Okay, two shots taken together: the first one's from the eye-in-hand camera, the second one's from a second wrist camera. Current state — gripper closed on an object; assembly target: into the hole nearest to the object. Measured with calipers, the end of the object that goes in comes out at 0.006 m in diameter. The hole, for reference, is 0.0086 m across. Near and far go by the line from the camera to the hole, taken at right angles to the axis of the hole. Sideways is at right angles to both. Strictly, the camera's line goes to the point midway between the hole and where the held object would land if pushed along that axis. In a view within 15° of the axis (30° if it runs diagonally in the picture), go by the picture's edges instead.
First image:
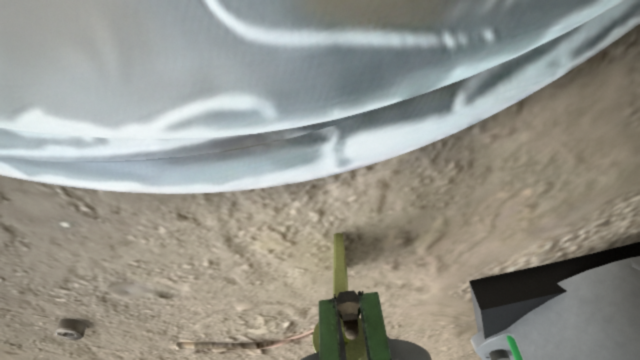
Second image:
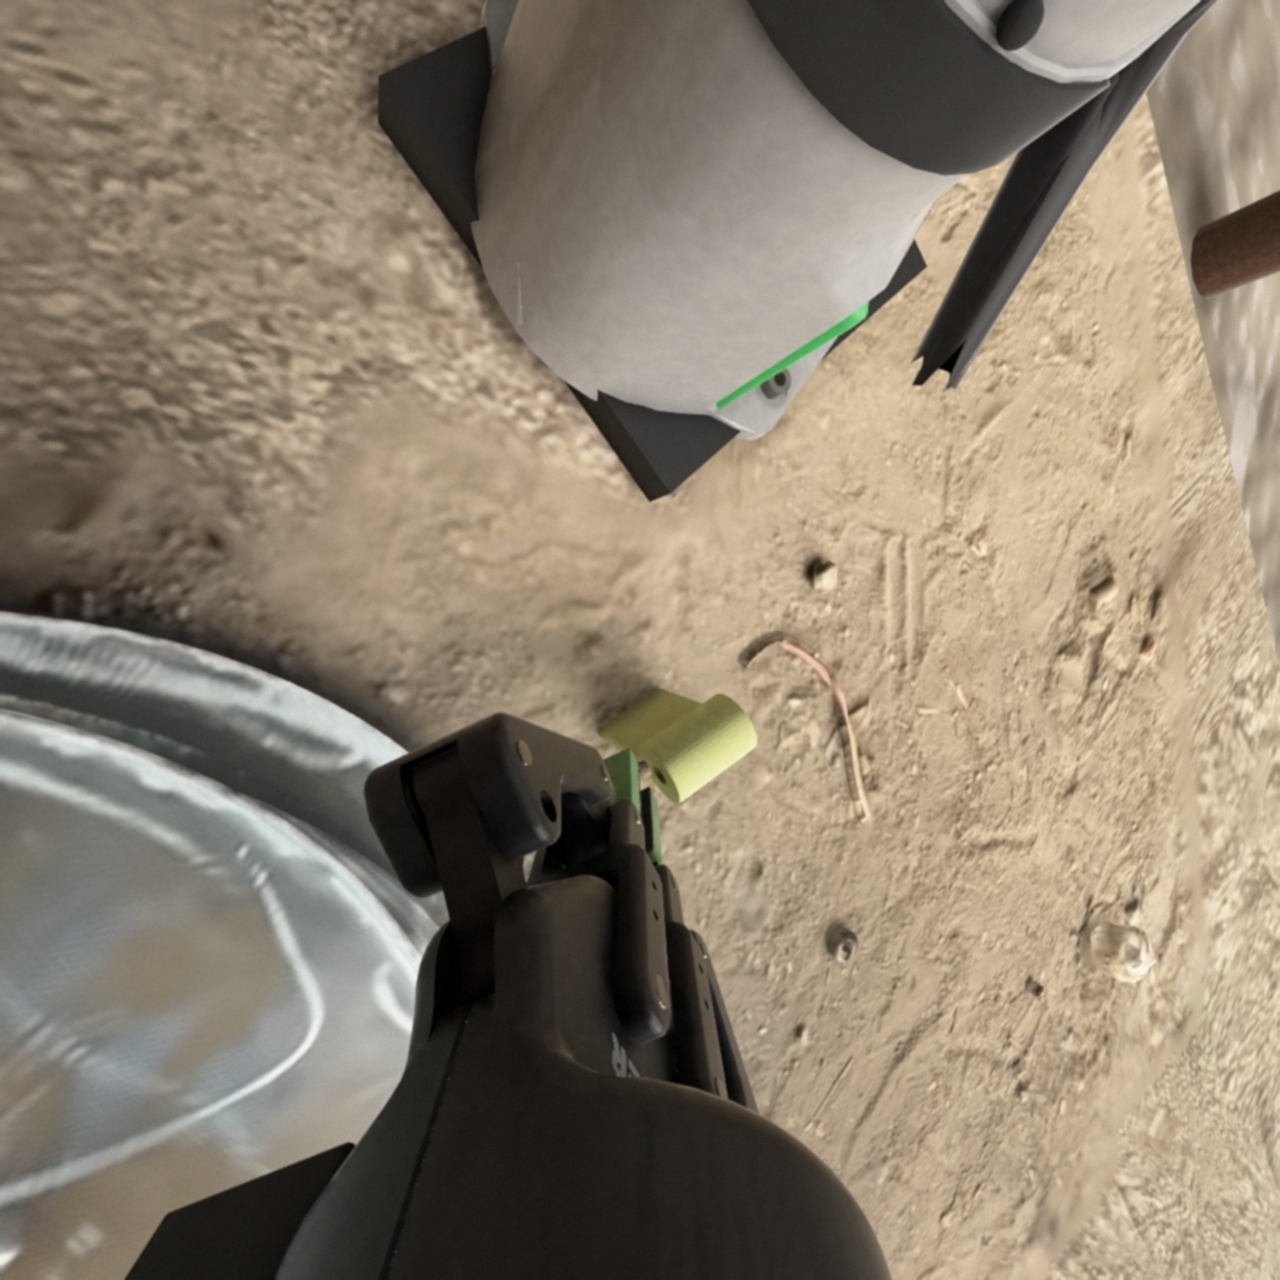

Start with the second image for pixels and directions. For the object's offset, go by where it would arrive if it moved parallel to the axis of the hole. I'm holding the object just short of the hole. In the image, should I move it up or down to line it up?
down

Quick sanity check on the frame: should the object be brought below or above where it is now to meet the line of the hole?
Below

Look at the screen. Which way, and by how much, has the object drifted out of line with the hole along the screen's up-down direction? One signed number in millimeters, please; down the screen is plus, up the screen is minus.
-4.4 mm

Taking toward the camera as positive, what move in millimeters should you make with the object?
-2.4 mm

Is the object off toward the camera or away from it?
toward

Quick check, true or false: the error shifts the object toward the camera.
True
